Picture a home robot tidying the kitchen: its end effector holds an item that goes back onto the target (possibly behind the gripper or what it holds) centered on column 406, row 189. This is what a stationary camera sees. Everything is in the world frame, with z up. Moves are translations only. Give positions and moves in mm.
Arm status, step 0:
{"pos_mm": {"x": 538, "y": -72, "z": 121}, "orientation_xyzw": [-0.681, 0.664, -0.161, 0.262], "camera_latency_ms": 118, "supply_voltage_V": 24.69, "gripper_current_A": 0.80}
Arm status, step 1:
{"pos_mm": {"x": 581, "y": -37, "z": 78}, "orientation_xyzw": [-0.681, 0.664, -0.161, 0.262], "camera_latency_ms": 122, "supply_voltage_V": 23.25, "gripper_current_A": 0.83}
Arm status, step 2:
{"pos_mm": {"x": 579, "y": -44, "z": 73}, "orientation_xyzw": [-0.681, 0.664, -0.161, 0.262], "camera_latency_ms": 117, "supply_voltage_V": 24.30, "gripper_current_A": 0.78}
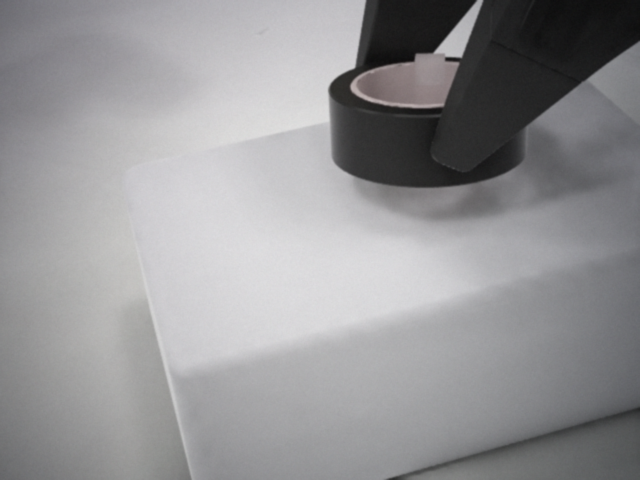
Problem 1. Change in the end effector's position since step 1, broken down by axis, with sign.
{"x": -2, "y": -7, "z": -5}

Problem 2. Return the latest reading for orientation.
[-0.681, 0.664, -0.161, 0.262]

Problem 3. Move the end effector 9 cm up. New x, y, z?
{"x": 579, "y": -44, "z": 163}
